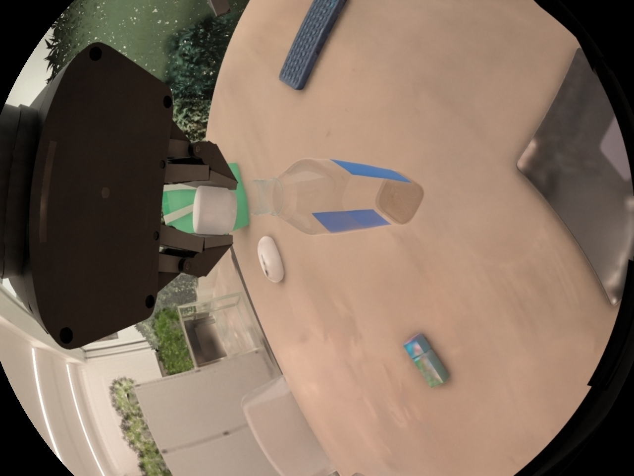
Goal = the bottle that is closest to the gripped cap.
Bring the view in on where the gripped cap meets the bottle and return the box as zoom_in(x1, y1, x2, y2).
zoom_in(150, 150, 280, 280)
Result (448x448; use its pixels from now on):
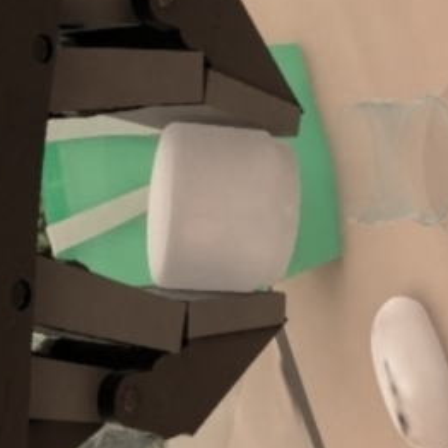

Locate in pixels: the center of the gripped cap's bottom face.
(277, 212)

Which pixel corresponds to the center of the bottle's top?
(358, 162)

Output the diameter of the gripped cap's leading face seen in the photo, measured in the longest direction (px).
146 px

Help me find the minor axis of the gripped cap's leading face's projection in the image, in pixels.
42 px

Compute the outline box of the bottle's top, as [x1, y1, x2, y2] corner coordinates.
[335, 98, 386, 225]

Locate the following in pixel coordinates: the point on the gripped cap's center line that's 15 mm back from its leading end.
(205, 207)

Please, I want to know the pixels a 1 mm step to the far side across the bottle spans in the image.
1.9

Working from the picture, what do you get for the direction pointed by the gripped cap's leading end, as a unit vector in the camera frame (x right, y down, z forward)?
[0.78, 0.03, 0.63]

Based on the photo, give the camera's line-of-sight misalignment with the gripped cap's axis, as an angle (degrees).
72.8°

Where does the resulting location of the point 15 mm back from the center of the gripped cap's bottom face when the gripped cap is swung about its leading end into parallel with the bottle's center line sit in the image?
(205, 218)

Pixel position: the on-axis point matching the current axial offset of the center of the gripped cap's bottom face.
(275, 165)

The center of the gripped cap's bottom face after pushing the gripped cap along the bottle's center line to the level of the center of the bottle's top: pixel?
(359, 206)

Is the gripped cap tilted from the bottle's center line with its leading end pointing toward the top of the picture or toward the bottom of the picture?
down

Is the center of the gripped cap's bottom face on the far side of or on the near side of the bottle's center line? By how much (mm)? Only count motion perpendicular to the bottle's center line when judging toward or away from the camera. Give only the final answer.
far side, 0.3 mm

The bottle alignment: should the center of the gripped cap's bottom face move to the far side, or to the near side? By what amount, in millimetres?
near side, 0.3 mm

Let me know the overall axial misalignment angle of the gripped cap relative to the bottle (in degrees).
8.1°
